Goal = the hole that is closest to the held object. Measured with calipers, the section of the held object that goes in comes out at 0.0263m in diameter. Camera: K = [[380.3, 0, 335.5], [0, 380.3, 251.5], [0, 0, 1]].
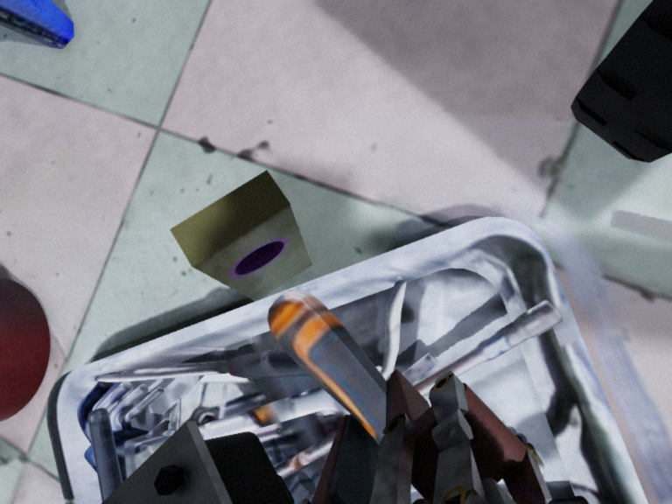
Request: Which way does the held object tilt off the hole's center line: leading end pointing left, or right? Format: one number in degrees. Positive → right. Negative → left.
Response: -10
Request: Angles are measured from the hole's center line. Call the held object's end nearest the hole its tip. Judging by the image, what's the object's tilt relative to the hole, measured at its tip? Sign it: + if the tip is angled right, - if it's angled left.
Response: -10°
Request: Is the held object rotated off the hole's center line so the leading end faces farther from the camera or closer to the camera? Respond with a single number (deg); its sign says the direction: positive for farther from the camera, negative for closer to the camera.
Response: -5
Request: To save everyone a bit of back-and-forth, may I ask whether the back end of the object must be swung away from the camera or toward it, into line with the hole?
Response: Toward
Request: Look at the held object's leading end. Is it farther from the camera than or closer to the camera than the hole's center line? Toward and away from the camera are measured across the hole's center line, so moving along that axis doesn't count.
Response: Closer
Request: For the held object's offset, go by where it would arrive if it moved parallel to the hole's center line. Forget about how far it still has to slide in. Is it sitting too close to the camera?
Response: Yes
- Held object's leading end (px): (278, 298)
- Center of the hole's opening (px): (260, 258)
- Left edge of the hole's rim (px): (235, 273)
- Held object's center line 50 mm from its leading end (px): (350, 377)
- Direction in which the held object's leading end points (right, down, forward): [-0.69, -0.72, 0.11]
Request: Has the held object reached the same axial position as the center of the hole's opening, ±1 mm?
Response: No
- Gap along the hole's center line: 24.4 mm
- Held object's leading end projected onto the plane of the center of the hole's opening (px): (252, 257)
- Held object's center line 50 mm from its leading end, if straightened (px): (337, 389)
